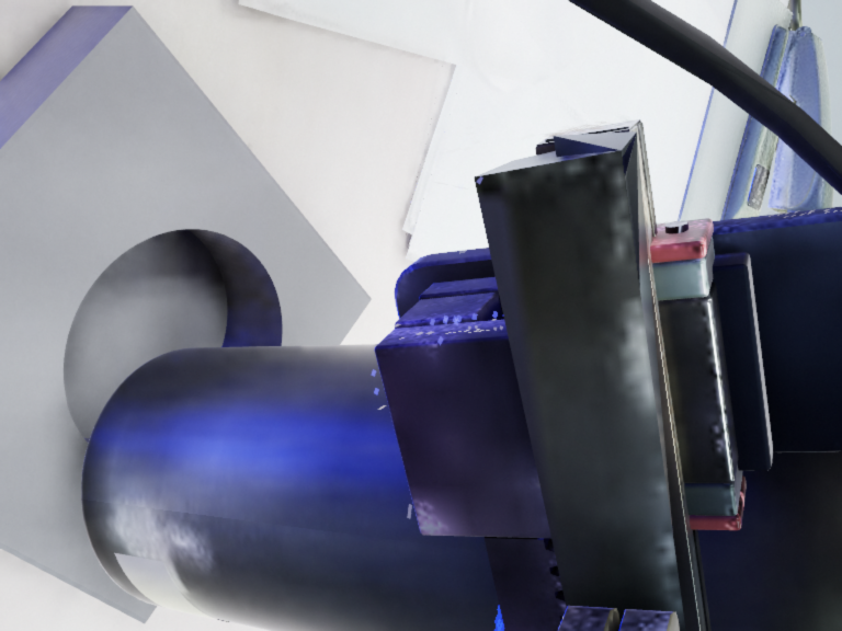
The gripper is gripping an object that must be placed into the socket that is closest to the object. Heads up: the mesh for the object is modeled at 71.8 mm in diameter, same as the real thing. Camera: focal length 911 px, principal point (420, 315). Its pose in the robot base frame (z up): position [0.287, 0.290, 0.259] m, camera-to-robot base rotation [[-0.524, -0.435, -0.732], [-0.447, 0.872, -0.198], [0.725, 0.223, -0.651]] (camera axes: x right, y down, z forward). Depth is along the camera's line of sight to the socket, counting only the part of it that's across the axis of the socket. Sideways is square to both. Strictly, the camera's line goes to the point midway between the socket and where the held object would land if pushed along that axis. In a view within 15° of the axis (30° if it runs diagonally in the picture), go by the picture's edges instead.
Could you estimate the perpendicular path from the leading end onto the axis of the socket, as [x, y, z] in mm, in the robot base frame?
[7.4, -30.5, 0.0]
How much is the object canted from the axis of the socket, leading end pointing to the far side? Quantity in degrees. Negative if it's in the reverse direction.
0.1
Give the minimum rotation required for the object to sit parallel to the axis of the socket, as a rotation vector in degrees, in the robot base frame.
[-17, 0, 0]
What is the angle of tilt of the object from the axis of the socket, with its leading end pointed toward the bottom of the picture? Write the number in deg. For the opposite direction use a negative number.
16.6
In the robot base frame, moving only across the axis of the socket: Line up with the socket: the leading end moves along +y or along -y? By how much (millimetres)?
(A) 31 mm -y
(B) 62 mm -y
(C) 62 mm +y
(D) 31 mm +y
A
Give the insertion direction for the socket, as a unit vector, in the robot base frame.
[0.00, 0.00, -1.00]
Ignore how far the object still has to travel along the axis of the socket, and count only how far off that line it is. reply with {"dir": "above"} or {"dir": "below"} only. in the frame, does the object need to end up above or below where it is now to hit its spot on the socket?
{"dir": "above"}
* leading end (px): (185, 474)
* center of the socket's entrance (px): (183, 352)
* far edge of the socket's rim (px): (263, 400)
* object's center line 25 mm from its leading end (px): (248, 480)
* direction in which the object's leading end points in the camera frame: [-0.82, 0.03, 0.56]
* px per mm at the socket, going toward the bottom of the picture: 3.4
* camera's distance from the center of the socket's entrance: 28.1 cm
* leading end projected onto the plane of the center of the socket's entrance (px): (149, 452)
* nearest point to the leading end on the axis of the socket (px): (219, 369)
